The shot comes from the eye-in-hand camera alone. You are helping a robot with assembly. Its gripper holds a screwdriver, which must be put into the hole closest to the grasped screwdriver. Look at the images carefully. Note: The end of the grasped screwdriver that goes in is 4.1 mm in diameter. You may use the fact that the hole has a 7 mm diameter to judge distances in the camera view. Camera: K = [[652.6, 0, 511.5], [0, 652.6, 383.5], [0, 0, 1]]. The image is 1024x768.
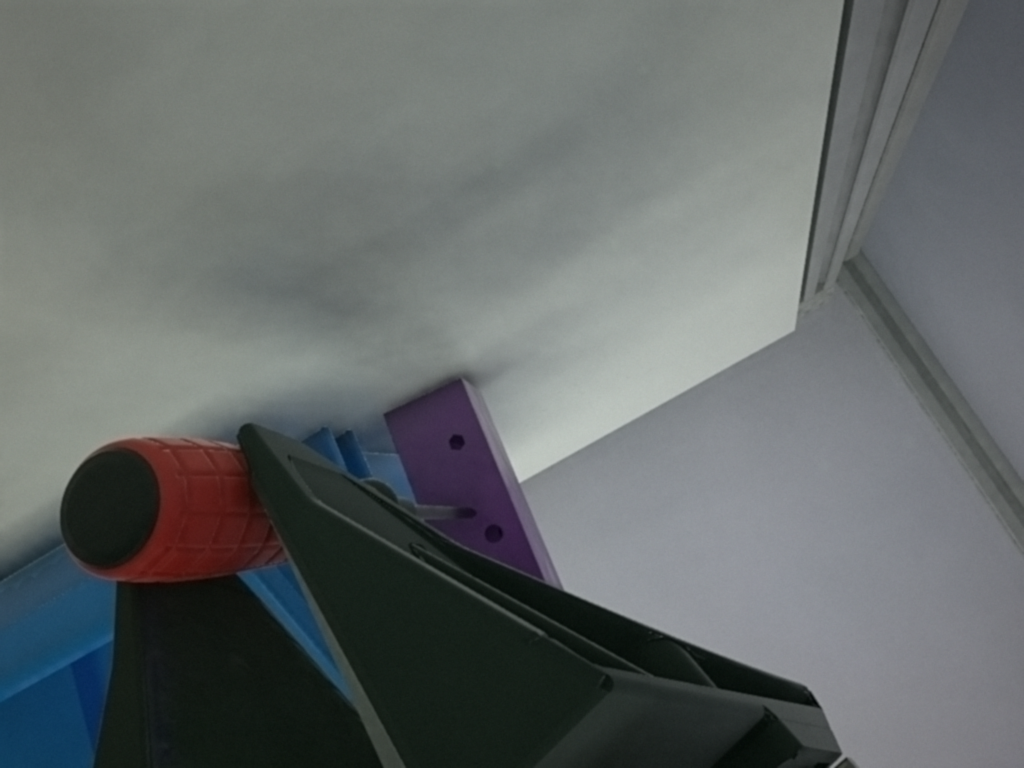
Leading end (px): [474, 513]
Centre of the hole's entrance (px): [493, 533]
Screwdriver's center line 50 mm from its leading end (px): [423, 512]
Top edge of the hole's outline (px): [493, 524]
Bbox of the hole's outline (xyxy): [484, 524, 502, 543]
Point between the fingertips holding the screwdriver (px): [239, 484]
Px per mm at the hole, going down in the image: 2.7
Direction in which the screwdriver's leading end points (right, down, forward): [0.26, 0.19, 0.95]
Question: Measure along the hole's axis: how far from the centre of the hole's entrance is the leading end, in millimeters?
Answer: Unclear when looking along the axis: probably 0 to 24 mm. A look from the side would help.
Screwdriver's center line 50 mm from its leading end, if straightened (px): [436, 515]
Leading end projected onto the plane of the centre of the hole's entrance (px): [476, 513]
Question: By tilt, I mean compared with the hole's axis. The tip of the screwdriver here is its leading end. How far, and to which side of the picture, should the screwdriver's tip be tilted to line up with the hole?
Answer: 5° to the left
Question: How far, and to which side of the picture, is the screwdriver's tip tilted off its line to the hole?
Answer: 5° to the right
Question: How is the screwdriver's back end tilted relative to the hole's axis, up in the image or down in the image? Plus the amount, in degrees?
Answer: Up, 1°
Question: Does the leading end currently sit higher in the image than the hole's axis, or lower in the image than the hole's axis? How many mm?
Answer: Higher, 8 mm
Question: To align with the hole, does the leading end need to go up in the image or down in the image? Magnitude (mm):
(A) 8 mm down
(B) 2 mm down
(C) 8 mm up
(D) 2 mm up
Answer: A
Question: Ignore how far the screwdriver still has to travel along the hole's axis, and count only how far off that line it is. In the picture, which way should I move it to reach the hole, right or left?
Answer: right
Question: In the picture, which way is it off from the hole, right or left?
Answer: left
